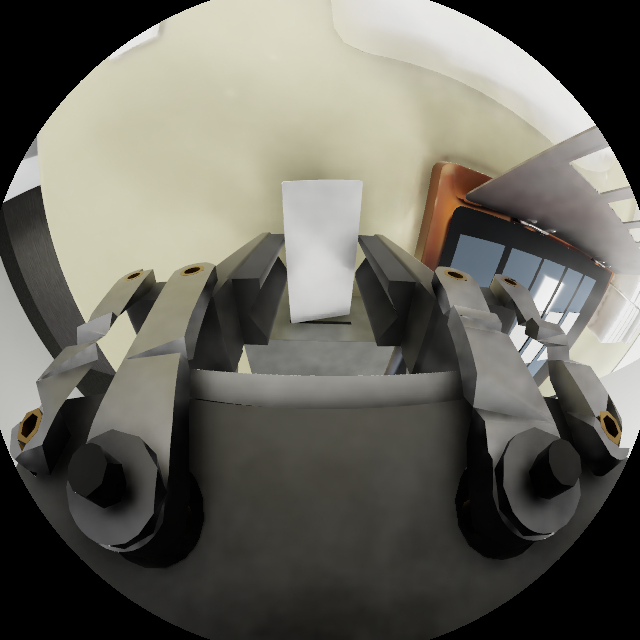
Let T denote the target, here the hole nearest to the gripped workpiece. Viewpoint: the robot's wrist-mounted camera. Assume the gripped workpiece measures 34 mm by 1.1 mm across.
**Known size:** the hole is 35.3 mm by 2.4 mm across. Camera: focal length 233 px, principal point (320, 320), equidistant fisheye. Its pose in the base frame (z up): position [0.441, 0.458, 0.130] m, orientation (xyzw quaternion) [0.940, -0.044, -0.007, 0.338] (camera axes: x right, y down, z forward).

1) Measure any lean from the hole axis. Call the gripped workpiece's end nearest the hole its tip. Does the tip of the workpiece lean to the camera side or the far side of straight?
It leans to the far side, by 2°.
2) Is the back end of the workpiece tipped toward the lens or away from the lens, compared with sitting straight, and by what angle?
Toward the lens, 2°
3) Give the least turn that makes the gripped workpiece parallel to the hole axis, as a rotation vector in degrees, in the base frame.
[-2, 0, -2]
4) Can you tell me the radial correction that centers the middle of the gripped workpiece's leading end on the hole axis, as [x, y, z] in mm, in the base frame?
[-0.1, 0.0, 1.5]
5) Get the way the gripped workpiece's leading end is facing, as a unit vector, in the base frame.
[-0.10, -0.99, -0.04]
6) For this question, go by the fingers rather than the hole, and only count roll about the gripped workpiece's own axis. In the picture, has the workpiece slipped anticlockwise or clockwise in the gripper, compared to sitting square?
anticlockwise
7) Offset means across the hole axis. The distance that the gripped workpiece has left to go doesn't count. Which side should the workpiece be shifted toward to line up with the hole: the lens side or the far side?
the lens side
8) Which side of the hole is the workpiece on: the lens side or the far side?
the far side
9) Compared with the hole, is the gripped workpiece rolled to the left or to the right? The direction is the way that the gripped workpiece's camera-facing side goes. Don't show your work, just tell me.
Right
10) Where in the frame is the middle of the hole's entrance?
(320, 322)
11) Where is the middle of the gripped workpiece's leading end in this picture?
(320, 318)
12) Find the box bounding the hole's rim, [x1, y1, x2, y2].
[289, 320, 351, 324]
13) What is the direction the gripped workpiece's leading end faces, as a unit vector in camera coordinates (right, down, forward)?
[-0.01, 0.75, 0.66]
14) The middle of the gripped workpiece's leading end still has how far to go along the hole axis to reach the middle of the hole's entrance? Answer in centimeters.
0.2 cm
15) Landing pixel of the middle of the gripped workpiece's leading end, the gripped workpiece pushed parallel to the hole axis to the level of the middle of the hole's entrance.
(320, 320)
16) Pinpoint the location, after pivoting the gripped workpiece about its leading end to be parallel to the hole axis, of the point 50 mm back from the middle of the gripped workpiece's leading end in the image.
(325, 232)
